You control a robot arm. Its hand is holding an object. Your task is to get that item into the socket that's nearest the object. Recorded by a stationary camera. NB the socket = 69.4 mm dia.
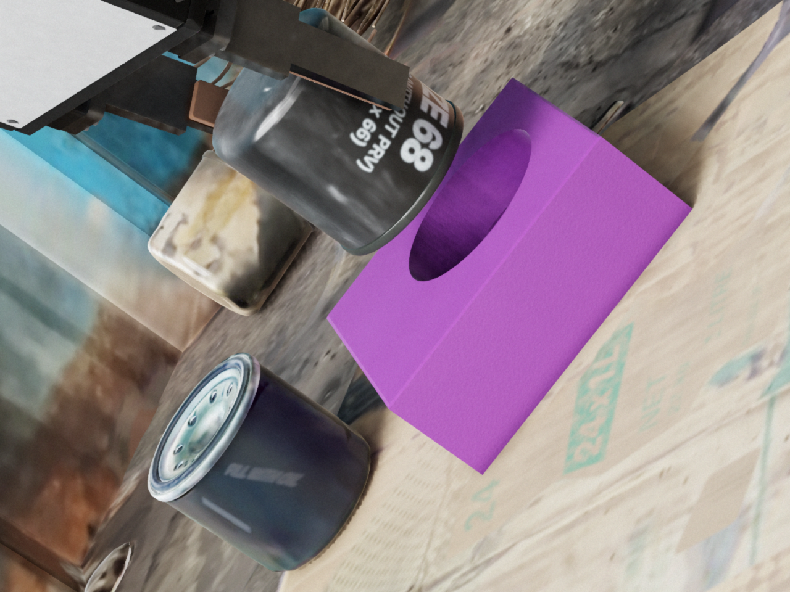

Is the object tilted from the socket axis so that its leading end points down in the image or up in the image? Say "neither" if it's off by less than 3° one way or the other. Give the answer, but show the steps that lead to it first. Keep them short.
Leading end at [406, 182]
50 mm back along its center line: [302, 105]
If it were straight, that would be at [302, 103]
The difference has a component of 1.6 px down in the image
At about 2.76 px/mm, that's 1.6 / 2.76 = 0.6 mm
Its back end leans asin(0.6 / 50) = 1° that way, so its leading end points up in the image
Final answer: neither
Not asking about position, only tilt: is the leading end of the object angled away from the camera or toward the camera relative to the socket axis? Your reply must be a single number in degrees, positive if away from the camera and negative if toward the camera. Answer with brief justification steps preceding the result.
If it were straight, the object would be seen about 71° from end-on
It's seen about 70° from end-on
Its back end leans 71 - 70 = 1° toward the camera, so its leading end points away from the camera
Final answer: +1
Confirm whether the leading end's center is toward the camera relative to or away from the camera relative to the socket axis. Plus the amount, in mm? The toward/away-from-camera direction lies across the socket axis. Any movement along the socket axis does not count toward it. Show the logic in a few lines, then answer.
Leading end at [406, 182], socket at [469, 204]
Gap along the axis ≈ 26.2 mm
Pushed straight in, it lands at [459, 221]
Its miss has a component of 2.8 px toward the camera
Scale that way ≈ 0.92 px/mm
Offset = 2.8 / 0.92 = 3.0 mm
Final answer: Toward, 3.0 mm
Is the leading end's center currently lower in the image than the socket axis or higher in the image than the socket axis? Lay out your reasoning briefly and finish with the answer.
Leading end at [406, 182], socket at [469, 204]
Gap along the axis ≈ 26.2 mm
Pushed straight in, it lands at [459, 221]
Its miss has a component of 19.6 px down in the image
Scale that way ≈ 2.66 px/mm
Offset = 19.6 / 2.66 = 7.4 mm
Final answer: Lower
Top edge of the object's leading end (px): [460, 109]
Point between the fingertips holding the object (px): [347, 115]
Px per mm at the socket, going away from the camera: 0.9
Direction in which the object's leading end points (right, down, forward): [0.76, 0.54, 0.37]
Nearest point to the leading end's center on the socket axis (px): [416, 164]
